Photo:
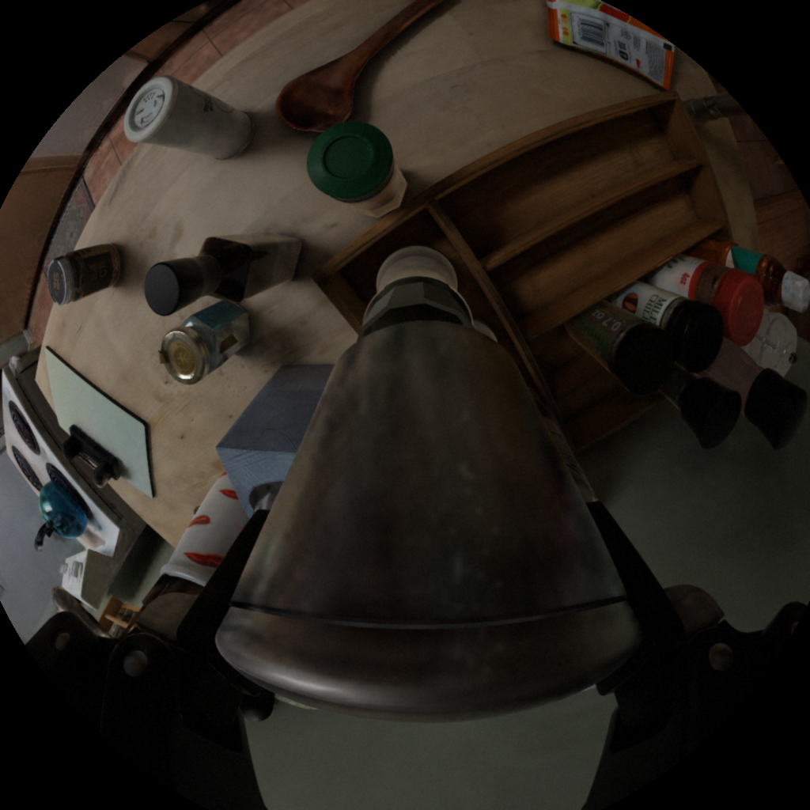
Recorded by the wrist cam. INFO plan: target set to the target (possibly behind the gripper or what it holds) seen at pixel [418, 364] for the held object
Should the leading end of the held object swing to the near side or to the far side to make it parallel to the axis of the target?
far side

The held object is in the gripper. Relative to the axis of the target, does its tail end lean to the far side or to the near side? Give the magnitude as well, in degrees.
far side, 16°

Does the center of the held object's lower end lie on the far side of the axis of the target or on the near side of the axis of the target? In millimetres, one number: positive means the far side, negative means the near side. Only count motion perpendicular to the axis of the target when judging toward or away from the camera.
-0.5
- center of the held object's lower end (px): (425, 402)
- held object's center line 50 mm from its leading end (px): (428, 621)
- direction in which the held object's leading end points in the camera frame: [0.02, -0.73, 0.68]
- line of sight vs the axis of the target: 23°
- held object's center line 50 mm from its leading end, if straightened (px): (430, 601)
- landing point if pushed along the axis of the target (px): (423, 363)
